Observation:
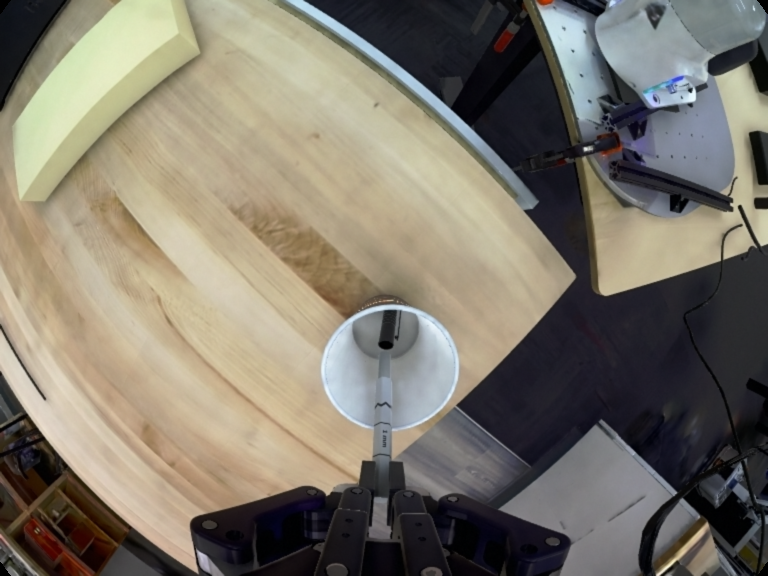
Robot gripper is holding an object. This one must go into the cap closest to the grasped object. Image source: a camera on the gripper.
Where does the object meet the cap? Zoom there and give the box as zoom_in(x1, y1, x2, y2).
zoom_in(340, 310, 440, 410)
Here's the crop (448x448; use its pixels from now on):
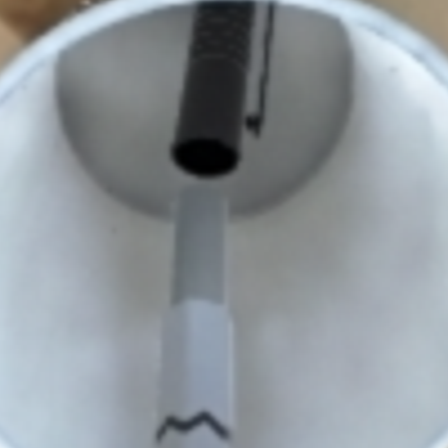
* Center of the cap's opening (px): [205, 157]
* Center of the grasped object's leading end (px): [200, 203]
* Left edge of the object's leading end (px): [174, 201]
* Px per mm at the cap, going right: 5.7
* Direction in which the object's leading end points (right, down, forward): [0.02, -0.53, 0.85]
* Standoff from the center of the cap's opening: 12 mm
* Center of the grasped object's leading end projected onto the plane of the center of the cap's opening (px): [208, 149]
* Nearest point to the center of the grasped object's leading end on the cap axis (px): [197, 210]
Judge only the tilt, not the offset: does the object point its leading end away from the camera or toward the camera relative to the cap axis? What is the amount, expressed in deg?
Away, 9°
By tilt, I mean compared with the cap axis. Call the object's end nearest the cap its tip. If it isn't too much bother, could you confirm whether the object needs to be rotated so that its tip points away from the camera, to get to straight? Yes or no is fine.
No
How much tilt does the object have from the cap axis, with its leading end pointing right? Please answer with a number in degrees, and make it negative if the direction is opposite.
-4
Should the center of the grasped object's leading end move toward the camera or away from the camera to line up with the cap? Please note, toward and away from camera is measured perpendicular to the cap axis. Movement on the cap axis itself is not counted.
Away
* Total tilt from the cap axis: 10°
